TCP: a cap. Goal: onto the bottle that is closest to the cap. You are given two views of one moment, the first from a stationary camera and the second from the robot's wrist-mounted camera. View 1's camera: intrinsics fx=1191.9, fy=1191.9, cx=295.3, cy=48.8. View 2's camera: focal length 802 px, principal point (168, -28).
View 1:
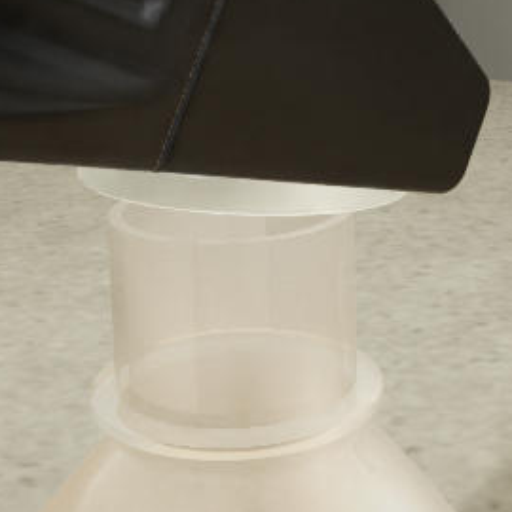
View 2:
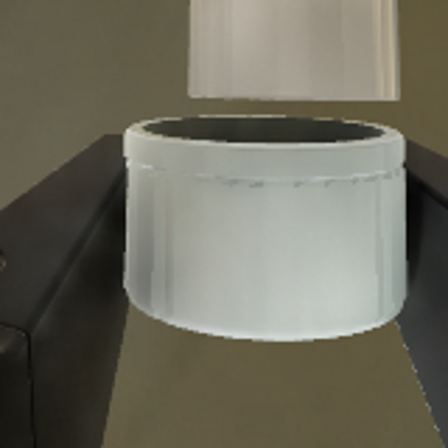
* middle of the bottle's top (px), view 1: (231, 207)
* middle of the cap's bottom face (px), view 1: (244, 180)
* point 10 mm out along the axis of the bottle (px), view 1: (227, 110)
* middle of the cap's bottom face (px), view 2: (261, 128)
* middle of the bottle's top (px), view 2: (292, 98)
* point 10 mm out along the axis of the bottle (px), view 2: (292, 185)
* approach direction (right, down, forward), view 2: [0.02, -0.98, 0.18]
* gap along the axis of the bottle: 3.5 mm
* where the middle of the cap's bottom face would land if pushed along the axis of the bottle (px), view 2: (261, 98)
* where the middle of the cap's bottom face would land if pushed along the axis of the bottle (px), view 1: (246, 215)
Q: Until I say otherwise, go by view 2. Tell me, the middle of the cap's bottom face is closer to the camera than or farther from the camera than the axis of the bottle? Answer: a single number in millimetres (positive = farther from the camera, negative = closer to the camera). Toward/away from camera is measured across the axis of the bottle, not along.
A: -0.6
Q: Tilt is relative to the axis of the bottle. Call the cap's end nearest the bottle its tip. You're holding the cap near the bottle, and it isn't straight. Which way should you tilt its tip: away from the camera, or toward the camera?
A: away
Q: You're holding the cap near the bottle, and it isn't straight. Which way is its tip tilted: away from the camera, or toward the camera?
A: toward
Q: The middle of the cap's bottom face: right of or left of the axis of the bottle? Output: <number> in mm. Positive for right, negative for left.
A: -3.6
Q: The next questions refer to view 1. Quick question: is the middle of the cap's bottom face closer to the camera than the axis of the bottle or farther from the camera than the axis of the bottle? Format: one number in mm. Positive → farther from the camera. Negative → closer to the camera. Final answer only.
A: -3.4
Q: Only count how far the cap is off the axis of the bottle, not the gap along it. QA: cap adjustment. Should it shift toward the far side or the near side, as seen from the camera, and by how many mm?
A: Far side, 3.4 mm
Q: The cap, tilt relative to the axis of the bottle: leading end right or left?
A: left
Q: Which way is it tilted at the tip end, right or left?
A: left
